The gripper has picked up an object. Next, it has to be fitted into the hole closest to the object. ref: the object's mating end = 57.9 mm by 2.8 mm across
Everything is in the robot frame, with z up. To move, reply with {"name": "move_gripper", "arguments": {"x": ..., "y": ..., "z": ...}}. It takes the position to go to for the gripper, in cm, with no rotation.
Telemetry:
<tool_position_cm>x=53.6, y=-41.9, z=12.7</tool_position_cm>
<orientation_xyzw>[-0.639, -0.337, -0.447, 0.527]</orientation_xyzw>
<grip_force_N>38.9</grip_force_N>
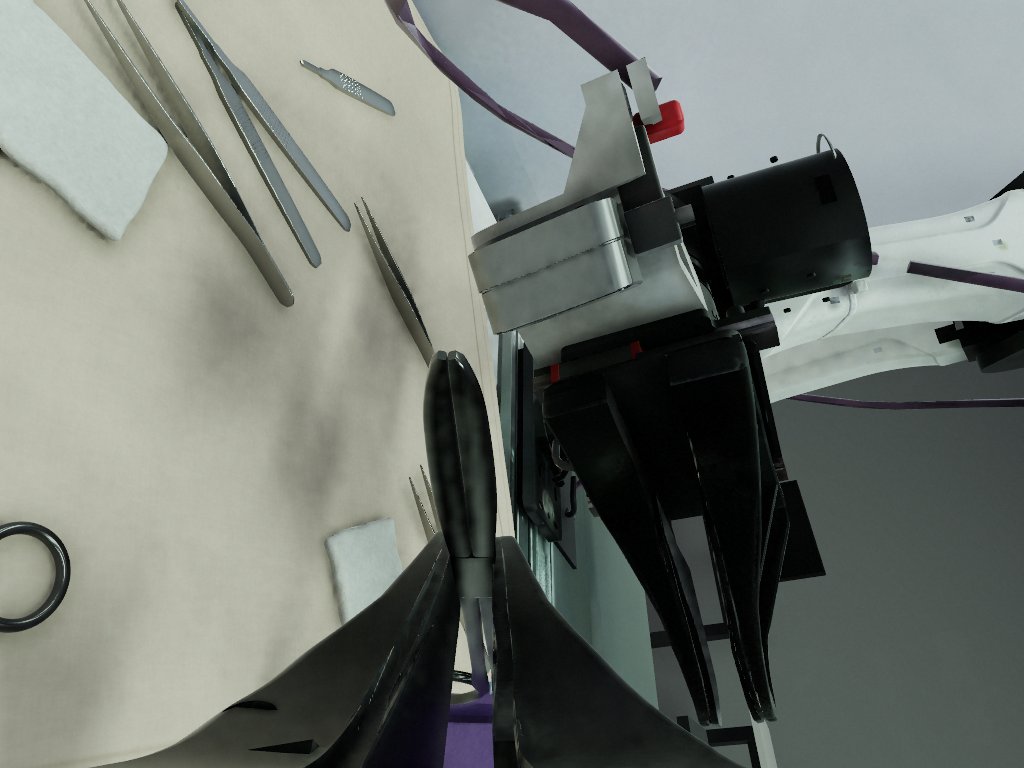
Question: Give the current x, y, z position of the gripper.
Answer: x=53.6, y=-41.9, z=12.7

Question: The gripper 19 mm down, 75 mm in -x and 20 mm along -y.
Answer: {"name": "move_gripper", "arguments": {"x": 46.1, "y": -43.9, "z": 10.8}}

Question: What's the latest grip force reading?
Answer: 38.9 N
